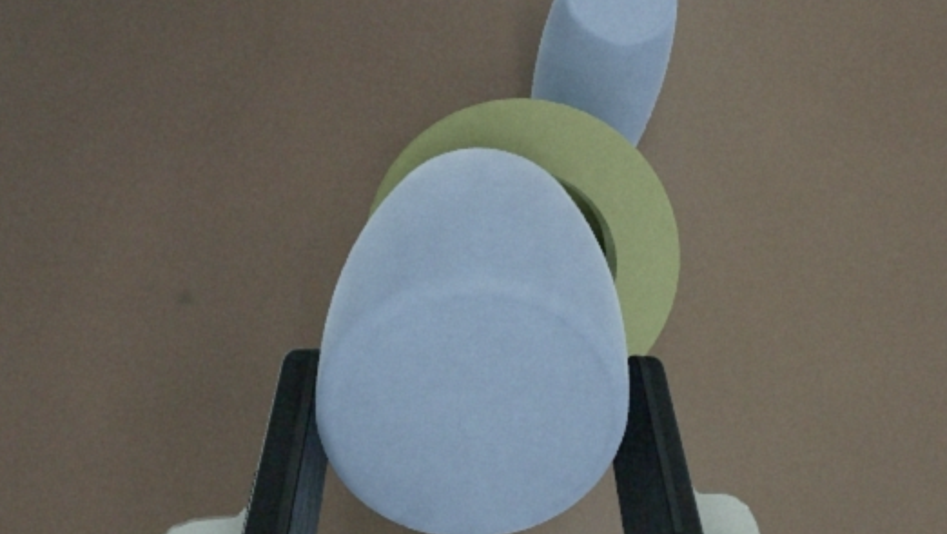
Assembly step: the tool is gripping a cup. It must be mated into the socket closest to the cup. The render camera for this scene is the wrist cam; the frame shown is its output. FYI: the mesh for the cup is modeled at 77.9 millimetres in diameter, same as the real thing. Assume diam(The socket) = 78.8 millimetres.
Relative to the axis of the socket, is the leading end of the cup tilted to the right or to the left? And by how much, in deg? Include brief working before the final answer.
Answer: Leading end at (483, 257)
50 mm back along its center line: (481, 306)
If it were straight, that would be at (460, 282)
The difference has a component of 19.9 px to the right
At about 3.64 px/mm, that's 19.9 / 3.64 = 5.5 mm
Its rear end leans asin(5.5 / 50) = 6° that way, so its leading end points to the left
Final answer: left, 6 deg
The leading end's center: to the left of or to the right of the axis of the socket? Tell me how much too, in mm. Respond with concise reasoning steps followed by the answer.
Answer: Leading end at (483, 257), socket at (521, 268)
Gap along the axis ≈ 17.4 mm
Pushed straight in, it lands at (488, 252)
Its miss has a component of 32.9 px to the left
Scale that way ≈ 2.42 px/mm
Offset = 32.9 / 2.42 = 13.6 mm
Final answer: left, 13.6 mm
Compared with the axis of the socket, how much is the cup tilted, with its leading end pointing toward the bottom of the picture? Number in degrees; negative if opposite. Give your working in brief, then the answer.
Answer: Leading end at (483, 257)
50 mm back along its center line: (481, 306)
If it were straight, that would be at (460, 282)
The difference has a component of 24.9 px toward the bottom of the picture
At about 3.57 px/mm, that's 24.9 / 3.57 = 7.0 mm
Its rear end leans asin(7.0 / 50) = 8° that way, so its leading end points toward the top of the picture
Final answer: -8
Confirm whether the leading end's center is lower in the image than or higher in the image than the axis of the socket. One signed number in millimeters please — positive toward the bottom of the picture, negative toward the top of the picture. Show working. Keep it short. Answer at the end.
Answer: Leading end at (483, 257), socket at (521, 268)
Gap along the axis ≈ 17.4 mm
Pushed straight in, it lands at (488, 252)
Its miss has a component of 16.7 px toward the top of the picture
Scale that way ≈ 2.41 px/mm
Offset = 16.7 / 2.41 = 6.9 mm
Final answer: -6.9
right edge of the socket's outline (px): (616, 268)
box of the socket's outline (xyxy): [427, 169, 616, 358]
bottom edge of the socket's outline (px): (522, 358)
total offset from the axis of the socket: 15.3 mm
